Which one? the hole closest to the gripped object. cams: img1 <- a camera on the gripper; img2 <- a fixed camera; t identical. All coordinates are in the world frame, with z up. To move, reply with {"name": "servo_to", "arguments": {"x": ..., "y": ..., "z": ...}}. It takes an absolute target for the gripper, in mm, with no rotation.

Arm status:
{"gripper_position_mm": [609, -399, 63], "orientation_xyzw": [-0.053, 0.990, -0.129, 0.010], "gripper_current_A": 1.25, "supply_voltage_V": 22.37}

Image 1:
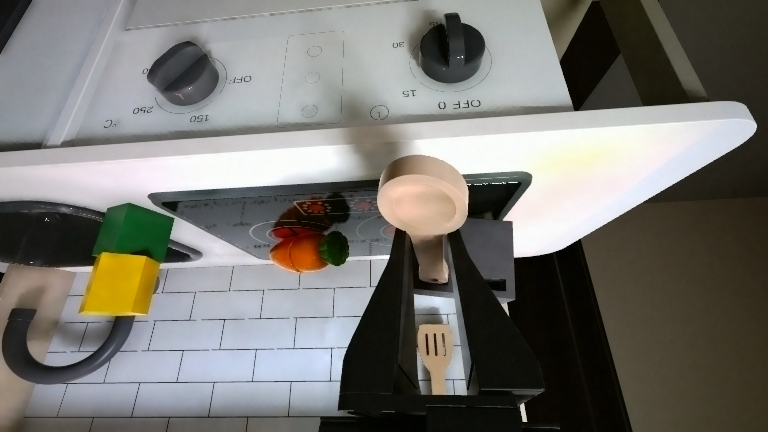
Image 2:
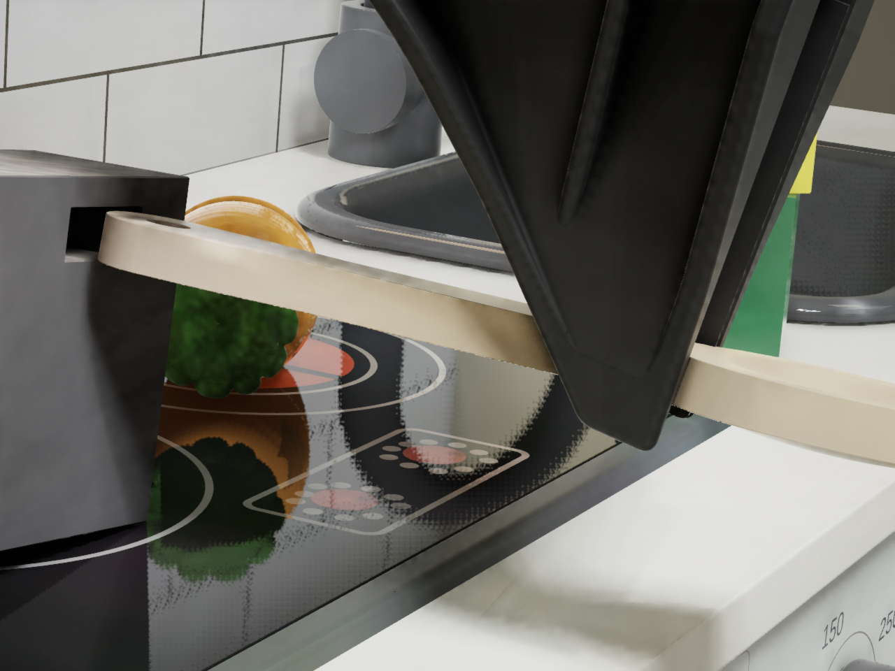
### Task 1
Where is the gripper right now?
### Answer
[609, -399, 63]
